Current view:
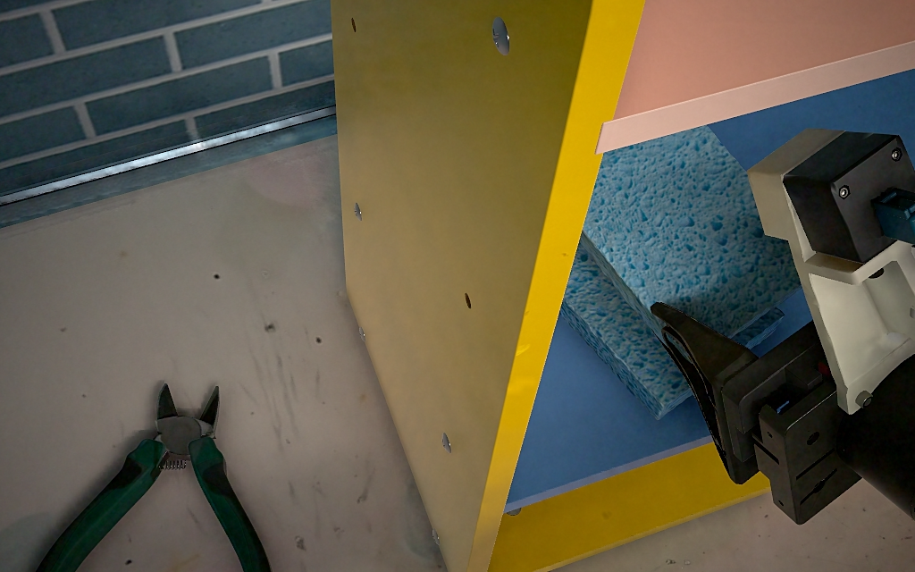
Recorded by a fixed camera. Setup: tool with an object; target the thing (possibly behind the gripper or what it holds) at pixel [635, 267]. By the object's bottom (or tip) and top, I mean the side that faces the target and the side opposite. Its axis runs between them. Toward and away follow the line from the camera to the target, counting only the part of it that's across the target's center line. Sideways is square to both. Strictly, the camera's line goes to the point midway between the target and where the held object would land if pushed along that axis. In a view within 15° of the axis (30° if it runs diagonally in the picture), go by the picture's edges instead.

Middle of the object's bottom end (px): x=663, y=219
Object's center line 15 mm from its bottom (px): x=670, y=205
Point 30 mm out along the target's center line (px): x=648, y=232
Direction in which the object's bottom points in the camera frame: [0.00, 0.33, 0.94]
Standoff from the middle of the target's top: 33 mm
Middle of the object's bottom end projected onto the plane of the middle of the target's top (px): x=649, y=258
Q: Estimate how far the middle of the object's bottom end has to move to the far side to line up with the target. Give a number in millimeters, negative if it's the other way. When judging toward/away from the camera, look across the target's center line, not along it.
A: -7
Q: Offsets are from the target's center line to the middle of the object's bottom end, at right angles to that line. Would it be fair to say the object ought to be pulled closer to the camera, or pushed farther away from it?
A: pulled
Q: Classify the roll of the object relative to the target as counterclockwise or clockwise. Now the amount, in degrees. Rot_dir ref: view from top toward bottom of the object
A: Clockwise, 2 degrees
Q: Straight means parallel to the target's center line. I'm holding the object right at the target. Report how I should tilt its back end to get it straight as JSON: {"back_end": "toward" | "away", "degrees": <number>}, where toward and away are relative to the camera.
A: {"back_end": "away", "degrees": 10}
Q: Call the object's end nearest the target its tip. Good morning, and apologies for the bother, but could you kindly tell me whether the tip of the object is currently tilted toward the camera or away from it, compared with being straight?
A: Away
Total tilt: 11 degrees
